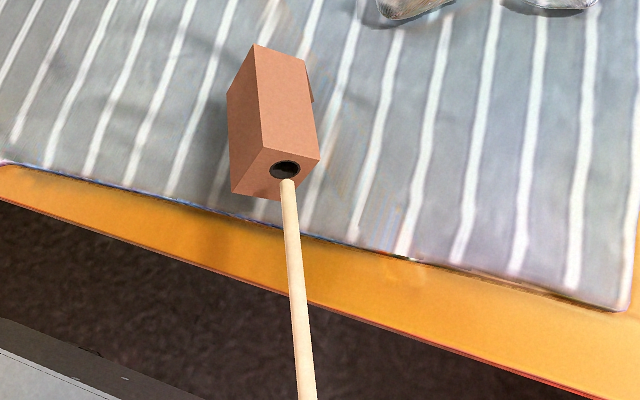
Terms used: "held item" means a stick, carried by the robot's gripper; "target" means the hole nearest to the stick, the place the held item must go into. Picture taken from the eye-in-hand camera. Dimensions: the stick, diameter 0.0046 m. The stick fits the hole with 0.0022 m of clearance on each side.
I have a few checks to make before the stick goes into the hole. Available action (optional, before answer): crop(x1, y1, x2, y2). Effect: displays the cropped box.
crop(200, 140, 340, 280)
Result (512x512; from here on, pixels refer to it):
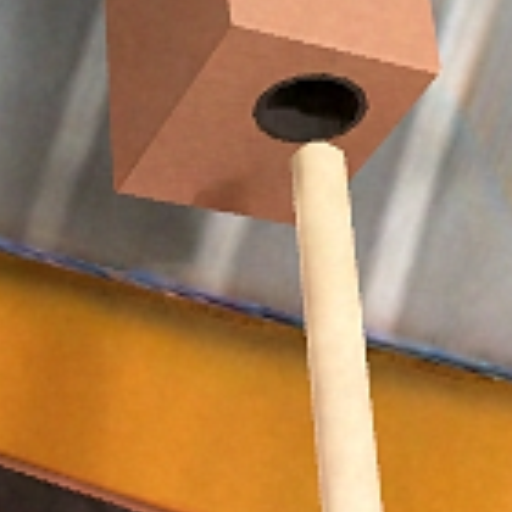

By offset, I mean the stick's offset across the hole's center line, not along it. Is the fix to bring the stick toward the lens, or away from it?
Away from the lens, 1.9 mm.

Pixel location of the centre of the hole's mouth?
(310, 109)

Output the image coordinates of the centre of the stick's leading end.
(316, 150)

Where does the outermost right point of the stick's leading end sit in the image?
(343, 147)

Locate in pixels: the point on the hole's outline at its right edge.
(360, 103)

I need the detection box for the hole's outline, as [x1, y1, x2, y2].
[261, 78, 359, 138]

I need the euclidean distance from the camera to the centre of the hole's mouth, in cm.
16.8 cm

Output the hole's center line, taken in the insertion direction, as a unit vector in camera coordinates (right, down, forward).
[-0.13, -0.83, 0.54]

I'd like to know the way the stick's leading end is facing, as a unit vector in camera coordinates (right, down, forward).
[-0.11, -0.83, 0.55]

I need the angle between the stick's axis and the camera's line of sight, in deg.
54

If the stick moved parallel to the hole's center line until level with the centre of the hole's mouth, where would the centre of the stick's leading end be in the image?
(310, 96)

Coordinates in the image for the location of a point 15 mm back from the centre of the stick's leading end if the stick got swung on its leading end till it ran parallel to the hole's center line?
(334, 297)
